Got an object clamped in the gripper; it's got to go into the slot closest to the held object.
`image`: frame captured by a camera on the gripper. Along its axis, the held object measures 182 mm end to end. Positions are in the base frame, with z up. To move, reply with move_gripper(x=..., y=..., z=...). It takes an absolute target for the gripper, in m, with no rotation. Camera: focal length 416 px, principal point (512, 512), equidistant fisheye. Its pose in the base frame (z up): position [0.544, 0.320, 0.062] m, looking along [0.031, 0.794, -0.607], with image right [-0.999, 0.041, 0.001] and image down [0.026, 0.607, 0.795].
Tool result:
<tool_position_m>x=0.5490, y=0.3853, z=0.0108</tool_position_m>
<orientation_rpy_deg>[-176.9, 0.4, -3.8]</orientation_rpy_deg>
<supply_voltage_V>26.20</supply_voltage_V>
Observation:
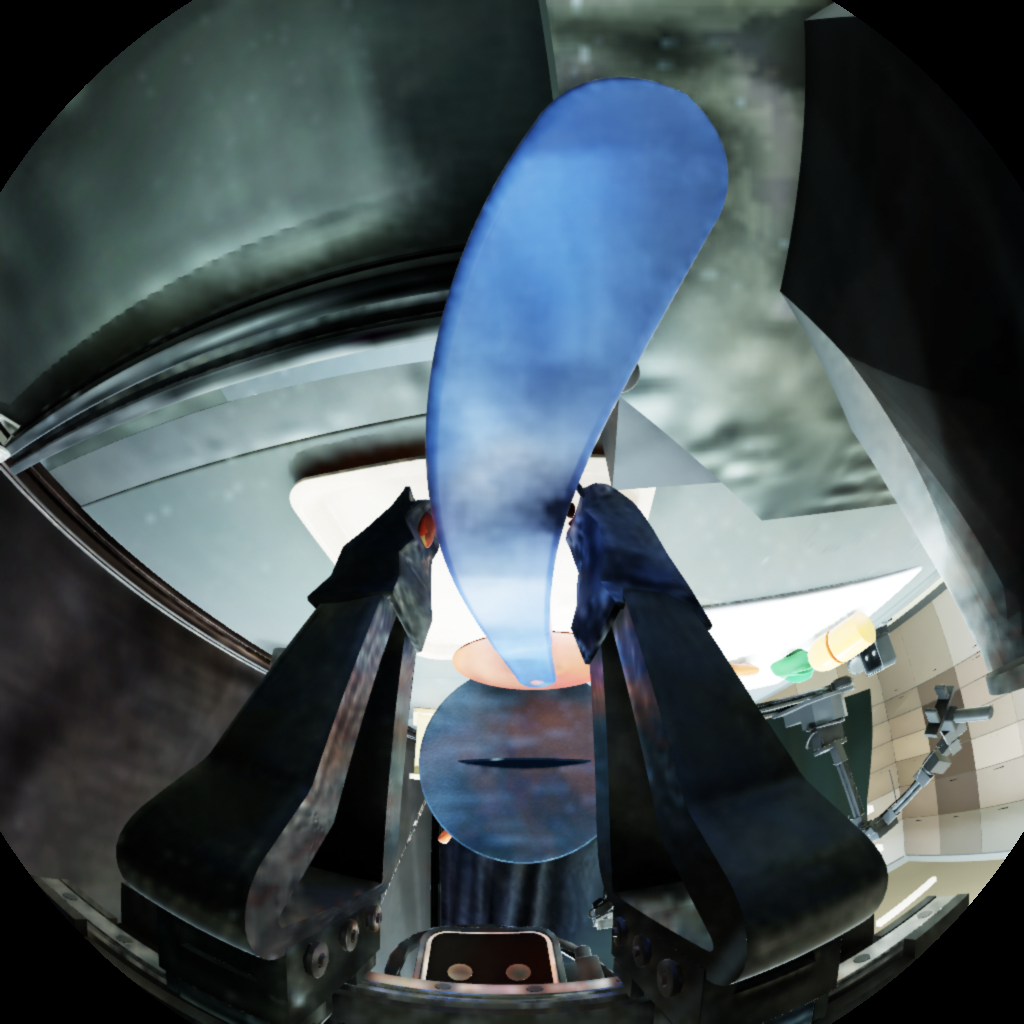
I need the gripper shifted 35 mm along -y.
move_gripper(x=0.5490, y=0.3503, z=0.0108)
